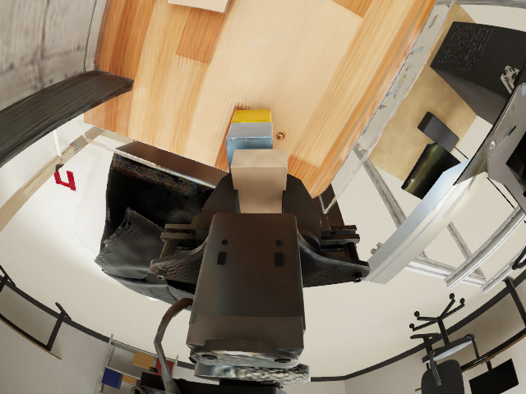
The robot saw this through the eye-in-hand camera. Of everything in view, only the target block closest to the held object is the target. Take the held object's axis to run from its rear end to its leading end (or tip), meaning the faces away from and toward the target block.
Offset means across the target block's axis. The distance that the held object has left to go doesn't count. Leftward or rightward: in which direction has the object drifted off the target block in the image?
Rightward
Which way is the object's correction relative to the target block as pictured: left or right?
Left
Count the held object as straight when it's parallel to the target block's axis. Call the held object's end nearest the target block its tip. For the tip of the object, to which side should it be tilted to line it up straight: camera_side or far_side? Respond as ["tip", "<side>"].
["tip", "far_side"]
